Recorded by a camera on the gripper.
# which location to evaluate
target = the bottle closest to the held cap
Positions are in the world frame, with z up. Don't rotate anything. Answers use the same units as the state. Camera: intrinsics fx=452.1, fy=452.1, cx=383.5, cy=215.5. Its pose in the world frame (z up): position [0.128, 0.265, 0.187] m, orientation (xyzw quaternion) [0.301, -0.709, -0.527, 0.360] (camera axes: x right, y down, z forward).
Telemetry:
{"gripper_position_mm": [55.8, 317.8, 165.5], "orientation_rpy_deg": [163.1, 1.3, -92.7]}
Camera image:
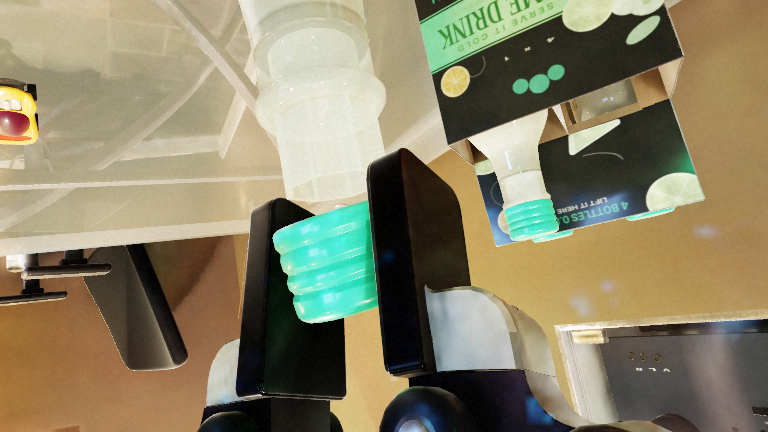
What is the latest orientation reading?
[163.1, 1.3, -92.7]
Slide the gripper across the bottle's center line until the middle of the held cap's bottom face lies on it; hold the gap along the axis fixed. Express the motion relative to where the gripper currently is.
[1.3, -2.0, 0.0]
